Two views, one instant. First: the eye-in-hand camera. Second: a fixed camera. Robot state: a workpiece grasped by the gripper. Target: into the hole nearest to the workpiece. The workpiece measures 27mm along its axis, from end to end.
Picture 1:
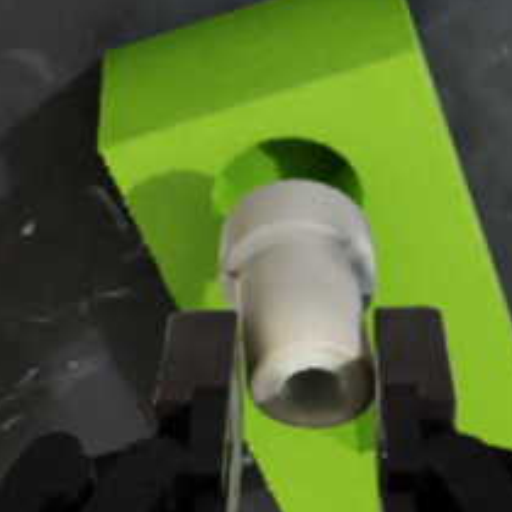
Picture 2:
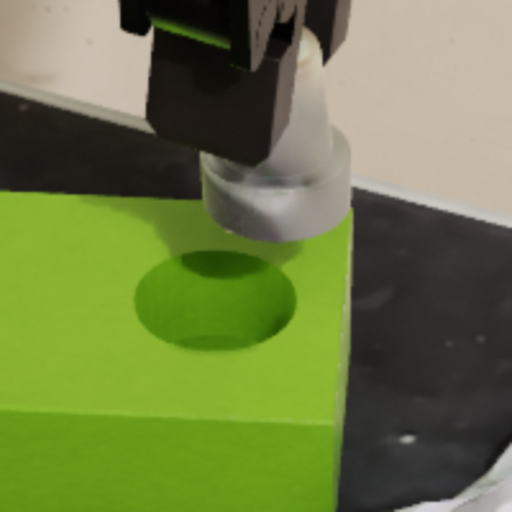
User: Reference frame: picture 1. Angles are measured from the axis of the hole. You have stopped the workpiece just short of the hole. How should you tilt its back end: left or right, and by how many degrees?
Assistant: Right, 4°
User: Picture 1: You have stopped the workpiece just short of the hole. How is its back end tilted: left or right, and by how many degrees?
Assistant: Left, 4°
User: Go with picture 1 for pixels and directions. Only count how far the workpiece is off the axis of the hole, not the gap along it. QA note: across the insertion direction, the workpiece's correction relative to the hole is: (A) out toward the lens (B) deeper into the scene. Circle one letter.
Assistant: B
